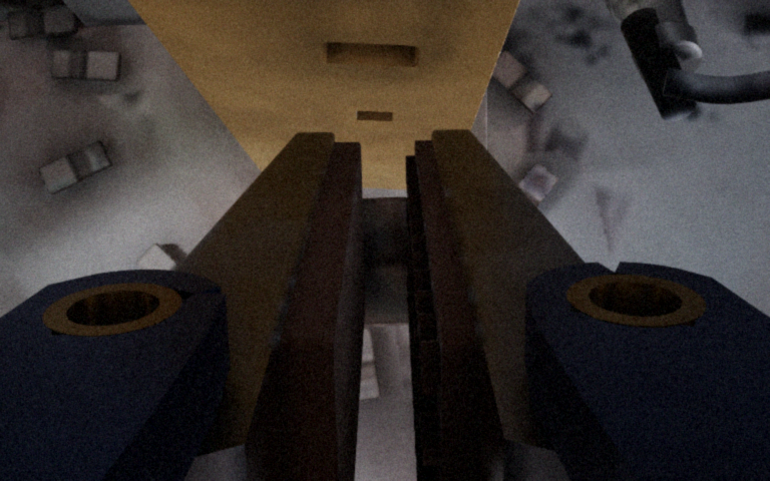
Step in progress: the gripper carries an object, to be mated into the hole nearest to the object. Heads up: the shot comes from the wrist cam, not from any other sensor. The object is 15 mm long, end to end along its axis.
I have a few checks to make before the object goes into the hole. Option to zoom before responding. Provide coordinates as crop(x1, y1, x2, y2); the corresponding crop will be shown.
crop(60, 0, 530, 470)
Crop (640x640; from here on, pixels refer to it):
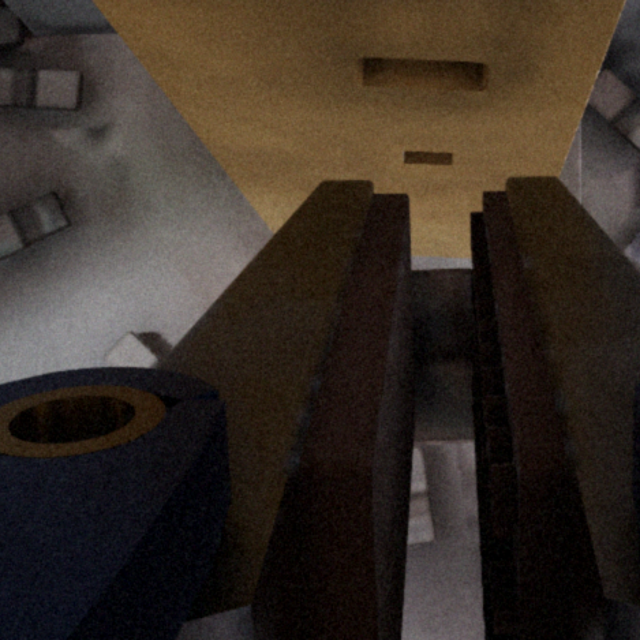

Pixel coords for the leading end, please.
[438, 270]

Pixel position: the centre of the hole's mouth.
[421, 74]

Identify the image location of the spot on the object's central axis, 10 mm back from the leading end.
[442, 382]

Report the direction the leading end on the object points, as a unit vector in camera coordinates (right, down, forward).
[-0.04, -0.99, 0.13]

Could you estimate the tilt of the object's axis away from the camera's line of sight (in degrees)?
80 degrees

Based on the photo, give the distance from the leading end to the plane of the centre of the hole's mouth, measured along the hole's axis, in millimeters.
17.0 mm

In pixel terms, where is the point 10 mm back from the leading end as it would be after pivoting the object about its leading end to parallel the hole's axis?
[433, 382]

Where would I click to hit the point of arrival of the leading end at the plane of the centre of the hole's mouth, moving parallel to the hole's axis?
[446, 86]

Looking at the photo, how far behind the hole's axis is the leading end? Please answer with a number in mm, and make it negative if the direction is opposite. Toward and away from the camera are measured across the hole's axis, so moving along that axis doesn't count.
2.9

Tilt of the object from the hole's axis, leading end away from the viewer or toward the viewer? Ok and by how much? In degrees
away, 1 degree

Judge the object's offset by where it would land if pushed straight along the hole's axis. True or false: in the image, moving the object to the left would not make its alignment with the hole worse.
True

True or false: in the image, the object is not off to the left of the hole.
True

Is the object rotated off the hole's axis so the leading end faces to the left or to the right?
left

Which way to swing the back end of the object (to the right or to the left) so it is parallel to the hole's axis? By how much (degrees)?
left, 5 degrees
